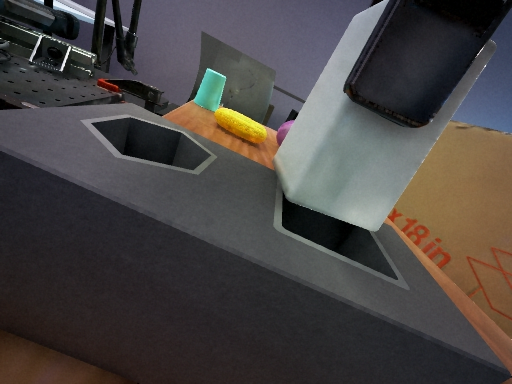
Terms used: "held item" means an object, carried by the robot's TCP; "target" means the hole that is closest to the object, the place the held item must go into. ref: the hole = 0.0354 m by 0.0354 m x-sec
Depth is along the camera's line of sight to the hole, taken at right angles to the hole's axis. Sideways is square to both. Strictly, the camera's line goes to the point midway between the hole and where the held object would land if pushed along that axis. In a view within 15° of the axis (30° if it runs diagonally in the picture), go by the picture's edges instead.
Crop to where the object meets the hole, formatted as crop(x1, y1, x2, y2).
crop(180, 70, 480, 370)
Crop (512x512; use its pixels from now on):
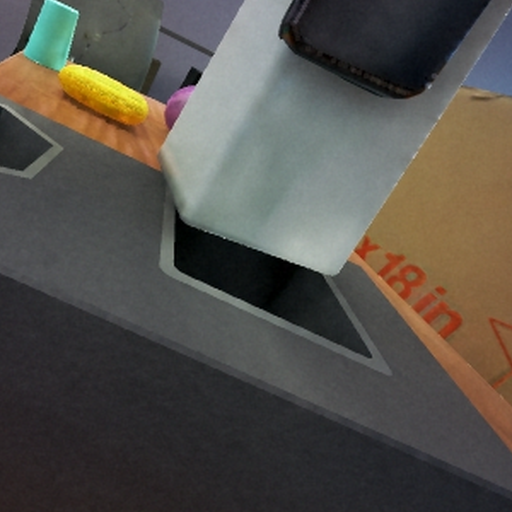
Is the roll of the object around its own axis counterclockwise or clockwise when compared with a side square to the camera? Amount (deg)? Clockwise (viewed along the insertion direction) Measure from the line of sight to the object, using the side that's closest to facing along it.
counterclockwise, 29 degrees
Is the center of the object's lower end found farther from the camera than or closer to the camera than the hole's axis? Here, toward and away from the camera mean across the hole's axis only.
farther
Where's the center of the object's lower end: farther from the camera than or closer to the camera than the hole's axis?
farther
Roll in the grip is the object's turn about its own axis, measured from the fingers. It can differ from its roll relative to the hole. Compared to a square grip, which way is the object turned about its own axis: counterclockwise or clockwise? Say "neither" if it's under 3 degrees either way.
counterclockwise
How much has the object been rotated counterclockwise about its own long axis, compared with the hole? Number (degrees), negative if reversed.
11
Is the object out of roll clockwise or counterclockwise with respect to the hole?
counterclockwise
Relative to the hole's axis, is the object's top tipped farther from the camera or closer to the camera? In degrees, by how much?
farther, 1 degree
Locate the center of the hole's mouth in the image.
(256, 258)
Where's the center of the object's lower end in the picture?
(233, 211)
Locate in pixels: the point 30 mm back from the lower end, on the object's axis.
(311, 83)
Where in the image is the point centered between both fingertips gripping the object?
(306, 70)
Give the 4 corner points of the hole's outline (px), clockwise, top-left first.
(175, 188), (307, 251), (376, 361), (173, 269)
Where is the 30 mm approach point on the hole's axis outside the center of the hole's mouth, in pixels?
(354, 118)
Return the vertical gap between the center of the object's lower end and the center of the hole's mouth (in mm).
2.4 mm
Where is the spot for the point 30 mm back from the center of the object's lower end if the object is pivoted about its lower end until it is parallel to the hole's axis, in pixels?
(314, 84)
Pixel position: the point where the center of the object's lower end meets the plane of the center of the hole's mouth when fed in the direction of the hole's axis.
(228, 219)
